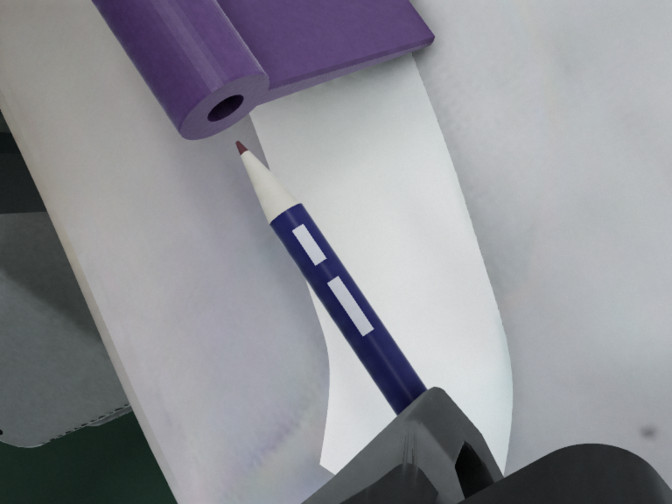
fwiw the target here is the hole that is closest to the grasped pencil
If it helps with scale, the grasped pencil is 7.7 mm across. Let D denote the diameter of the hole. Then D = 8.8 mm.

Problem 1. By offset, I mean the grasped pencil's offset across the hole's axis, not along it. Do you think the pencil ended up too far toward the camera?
Yes
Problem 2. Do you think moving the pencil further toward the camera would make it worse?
Yes
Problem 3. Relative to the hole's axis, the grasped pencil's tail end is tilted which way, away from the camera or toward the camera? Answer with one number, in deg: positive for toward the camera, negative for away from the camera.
-2
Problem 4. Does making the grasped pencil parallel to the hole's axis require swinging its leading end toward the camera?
No
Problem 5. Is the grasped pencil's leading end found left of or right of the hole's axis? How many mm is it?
Left, 1.9 mm
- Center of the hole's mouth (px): (225, 108)
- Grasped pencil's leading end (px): (236, 141)
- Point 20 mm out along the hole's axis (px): (278, 186)
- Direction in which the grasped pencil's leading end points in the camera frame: [-0.56, -0.82, 0.10]
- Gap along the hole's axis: 8.9 mm
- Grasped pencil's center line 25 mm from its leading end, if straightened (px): (305, 244)
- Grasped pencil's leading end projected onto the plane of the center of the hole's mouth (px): (212, 105)
